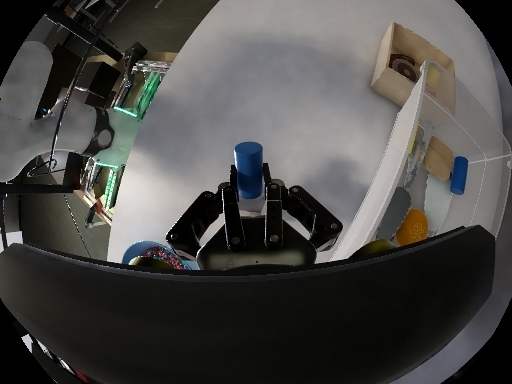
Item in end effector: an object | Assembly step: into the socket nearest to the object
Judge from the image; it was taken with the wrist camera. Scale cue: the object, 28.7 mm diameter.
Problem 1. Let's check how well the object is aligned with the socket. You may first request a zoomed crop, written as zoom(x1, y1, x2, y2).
zoom(190, 120, 300, 230)
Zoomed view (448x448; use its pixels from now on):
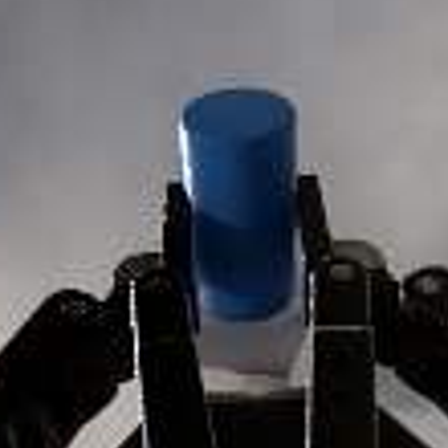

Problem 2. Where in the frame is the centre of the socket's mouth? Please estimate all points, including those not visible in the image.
(248, 300)

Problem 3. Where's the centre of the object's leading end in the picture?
(247, 290)

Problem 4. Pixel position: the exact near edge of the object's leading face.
(249, 325)

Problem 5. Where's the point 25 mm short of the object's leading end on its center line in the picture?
(243, 219)

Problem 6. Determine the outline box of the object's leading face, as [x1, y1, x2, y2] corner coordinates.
[197, 260, 297, 325]

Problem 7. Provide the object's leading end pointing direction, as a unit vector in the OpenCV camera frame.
[0.02, 0.76, 0.65]

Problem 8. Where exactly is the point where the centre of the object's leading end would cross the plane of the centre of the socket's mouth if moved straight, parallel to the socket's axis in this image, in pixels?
(248, 308)

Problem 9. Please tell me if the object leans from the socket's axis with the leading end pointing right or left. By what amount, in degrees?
1° left

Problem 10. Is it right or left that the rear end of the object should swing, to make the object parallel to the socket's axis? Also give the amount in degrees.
1° left

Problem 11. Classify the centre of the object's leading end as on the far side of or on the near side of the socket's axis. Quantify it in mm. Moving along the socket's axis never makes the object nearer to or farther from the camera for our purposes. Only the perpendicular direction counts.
Can't tell exactly from this view: probably between 11.0 mm to the near side and 0.0 mm. I'd look again from closer, or from another side.

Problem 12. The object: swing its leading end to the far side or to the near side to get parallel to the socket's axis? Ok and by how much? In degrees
13° to the near side

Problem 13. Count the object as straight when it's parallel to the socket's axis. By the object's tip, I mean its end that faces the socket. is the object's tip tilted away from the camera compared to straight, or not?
yes
